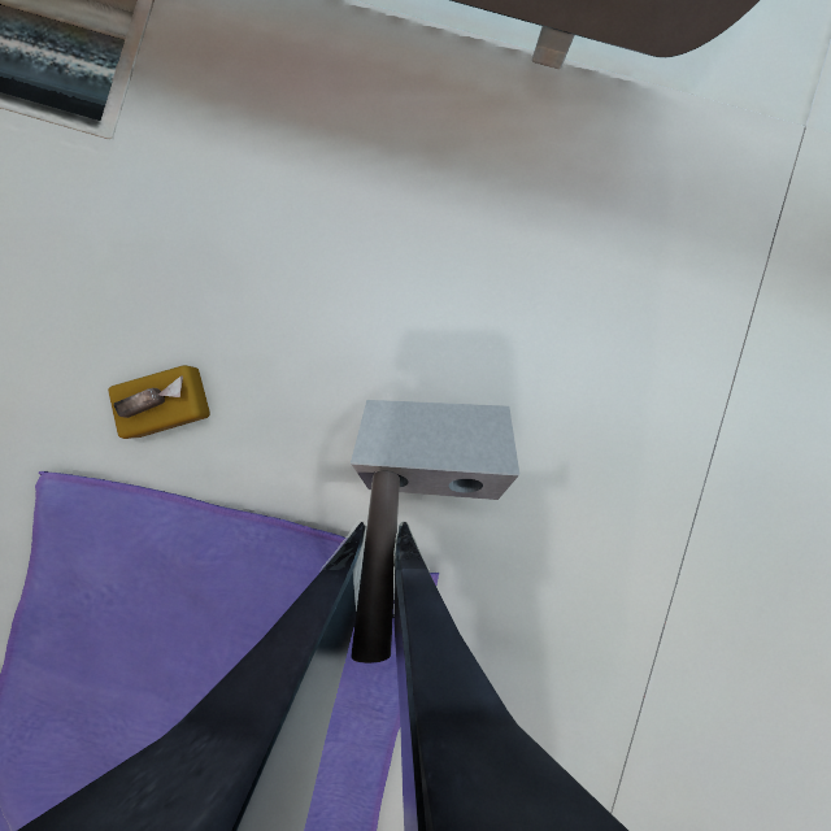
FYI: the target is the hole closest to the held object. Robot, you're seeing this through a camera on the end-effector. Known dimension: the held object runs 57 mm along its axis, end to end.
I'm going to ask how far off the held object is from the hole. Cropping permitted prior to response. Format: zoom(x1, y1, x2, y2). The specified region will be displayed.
zoom(240, 400, 510, 670)
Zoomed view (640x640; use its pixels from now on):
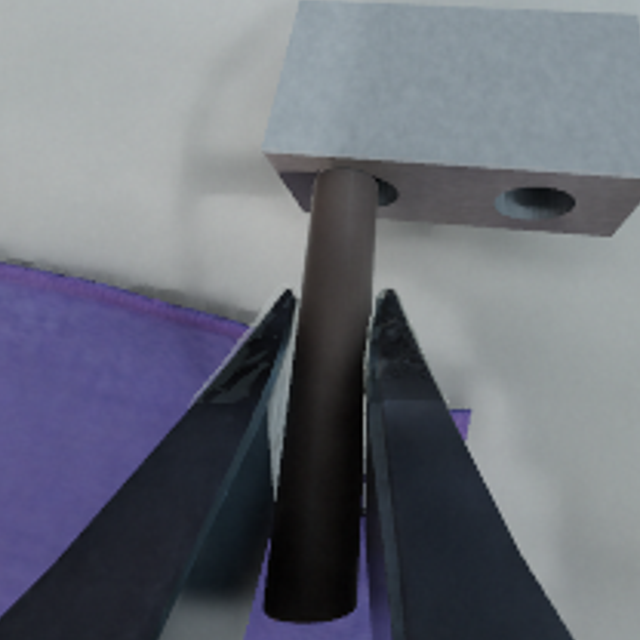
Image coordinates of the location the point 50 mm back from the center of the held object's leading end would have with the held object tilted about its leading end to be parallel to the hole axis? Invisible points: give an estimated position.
(289, 529)
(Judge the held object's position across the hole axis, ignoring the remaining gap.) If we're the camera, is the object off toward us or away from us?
toward us
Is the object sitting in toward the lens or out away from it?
in
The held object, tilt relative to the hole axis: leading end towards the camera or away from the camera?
Away
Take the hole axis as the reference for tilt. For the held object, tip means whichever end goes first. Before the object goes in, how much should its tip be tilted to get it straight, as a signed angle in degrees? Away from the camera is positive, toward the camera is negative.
-2.9°
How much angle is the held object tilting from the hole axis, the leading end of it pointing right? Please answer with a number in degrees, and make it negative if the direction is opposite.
-4.5
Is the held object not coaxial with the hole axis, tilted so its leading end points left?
Yes
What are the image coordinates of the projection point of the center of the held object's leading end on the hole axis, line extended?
(360, 195)
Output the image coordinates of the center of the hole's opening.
(360, 191)
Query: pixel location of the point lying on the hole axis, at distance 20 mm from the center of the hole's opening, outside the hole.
(344, 300)
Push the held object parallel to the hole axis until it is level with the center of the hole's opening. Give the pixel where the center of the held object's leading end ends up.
(347, 179)
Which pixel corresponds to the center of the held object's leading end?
(346, 183)
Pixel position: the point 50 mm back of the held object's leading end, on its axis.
(317, 533)
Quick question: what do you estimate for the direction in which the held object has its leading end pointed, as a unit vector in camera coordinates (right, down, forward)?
[0.01, -0.81, 0.59]
